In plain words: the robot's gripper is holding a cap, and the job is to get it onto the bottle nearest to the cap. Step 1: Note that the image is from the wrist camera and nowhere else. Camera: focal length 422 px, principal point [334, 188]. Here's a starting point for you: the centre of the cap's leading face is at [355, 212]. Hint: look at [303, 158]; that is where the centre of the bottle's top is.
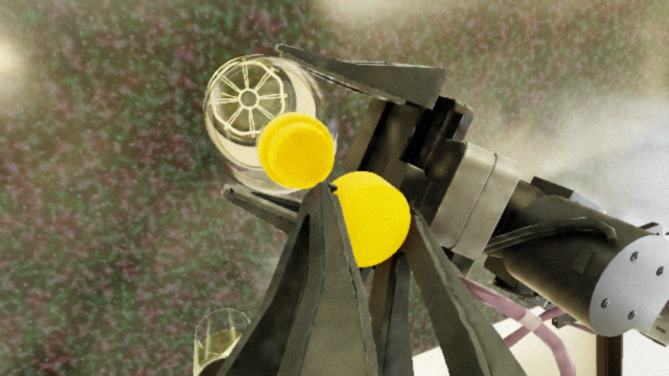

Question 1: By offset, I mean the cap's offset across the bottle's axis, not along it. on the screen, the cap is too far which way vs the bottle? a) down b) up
a
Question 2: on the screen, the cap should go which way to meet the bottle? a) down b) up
b
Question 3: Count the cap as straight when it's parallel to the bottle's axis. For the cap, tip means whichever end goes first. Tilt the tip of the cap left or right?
Right
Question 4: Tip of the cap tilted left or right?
Left
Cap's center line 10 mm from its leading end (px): [367, 224]
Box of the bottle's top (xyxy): [272, 127, 334, 189]
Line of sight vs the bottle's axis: 17 deg
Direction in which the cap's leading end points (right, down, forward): [-0.35, -0.34, 0.88]
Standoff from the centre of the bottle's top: 31.5 mm
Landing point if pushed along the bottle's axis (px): [330, 186]
